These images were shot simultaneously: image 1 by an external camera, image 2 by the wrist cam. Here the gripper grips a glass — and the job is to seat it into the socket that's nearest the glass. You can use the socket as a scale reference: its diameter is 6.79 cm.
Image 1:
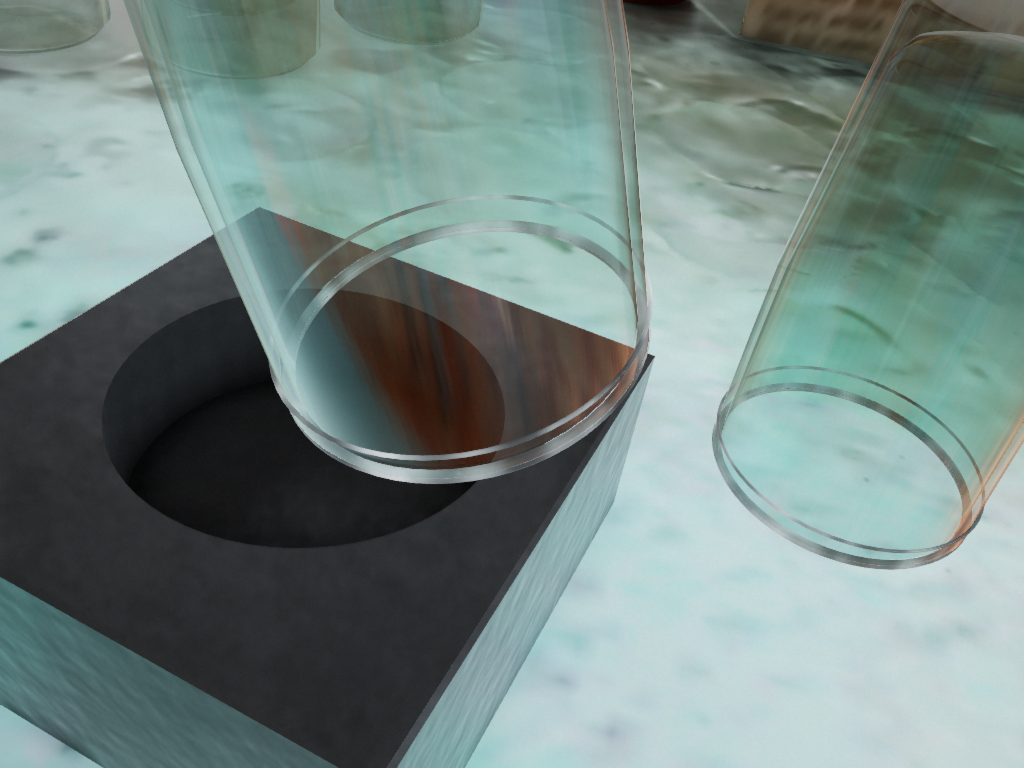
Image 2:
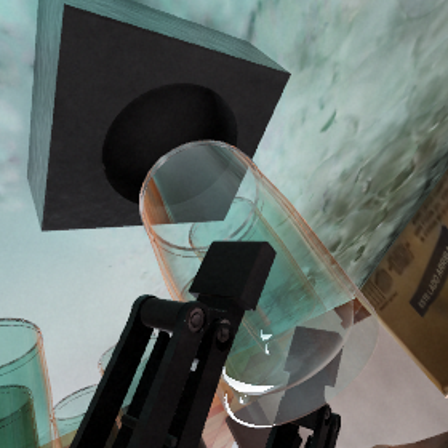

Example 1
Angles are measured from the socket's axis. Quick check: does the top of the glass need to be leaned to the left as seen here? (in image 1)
No.
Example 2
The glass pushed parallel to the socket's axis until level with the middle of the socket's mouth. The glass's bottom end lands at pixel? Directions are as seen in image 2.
[193, 186]
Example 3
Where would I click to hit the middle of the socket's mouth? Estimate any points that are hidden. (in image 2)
[175, 152]
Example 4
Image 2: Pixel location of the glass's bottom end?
[202, 199]
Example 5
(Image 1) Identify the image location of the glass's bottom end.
[464, 338]
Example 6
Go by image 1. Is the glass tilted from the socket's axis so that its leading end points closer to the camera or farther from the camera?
Farther
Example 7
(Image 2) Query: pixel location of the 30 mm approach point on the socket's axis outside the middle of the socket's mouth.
[202, 189]
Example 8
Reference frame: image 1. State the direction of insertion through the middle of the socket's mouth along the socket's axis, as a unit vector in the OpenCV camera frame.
[-0.12, 0.77, 0.63]
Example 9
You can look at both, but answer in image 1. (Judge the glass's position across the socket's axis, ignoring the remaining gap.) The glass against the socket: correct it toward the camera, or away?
toward the camera
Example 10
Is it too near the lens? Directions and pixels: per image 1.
No
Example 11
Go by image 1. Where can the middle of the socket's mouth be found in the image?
[312, 397]
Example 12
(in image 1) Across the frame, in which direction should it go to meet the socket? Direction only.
left
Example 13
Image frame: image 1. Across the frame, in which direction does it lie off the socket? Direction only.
right
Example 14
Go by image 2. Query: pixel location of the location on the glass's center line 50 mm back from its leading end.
[235, 252]
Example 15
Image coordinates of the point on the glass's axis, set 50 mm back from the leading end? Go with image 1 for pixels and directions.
[399, 72]
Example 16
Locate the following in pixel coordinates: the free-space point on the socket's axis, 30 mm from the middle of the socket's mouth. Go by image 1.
[309, 249]
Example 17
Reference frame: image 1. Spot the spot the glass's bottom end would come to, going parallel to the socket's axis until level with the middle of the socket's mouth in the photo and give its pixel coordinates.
[459, 388]
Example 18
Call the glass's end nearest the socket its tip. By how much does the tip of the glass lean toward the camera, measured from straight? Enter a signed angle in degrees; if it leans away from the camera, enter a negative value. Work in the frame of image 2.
-17°
